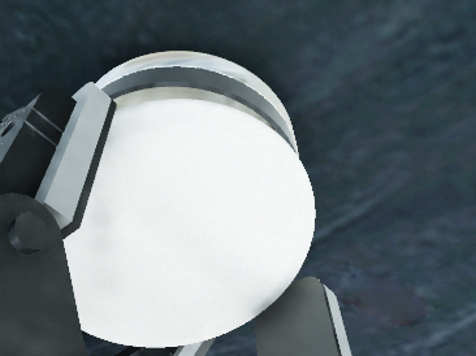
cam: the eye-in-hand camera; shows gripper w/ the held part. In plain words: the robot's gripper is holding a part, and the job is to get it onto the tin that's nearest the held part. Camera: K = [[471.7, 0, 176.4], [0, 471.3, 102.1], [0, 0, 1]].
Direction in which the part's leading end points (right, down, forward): [-0.12, -0.37, 0.92]
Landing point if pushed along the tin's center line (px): (178, 175)

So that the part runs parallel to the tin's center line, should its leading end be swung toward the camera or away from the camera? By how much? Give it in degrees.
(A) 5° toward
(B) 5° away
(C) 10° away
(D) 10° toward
D
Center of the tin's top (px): (177, 189)
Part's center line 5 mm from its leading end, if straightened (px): (169, 247)

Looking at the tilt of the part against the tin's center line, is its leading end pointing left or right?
Left

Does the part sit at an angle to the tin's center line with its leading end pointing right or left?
Left

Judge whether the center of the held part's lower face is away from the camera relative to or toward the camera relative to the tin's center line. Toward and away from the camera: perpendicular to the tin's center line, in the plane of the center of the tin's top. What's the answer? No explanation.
Toward
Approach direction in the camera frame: [0.08, -0.51, 0.86]
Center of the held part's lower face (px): (171, 232)
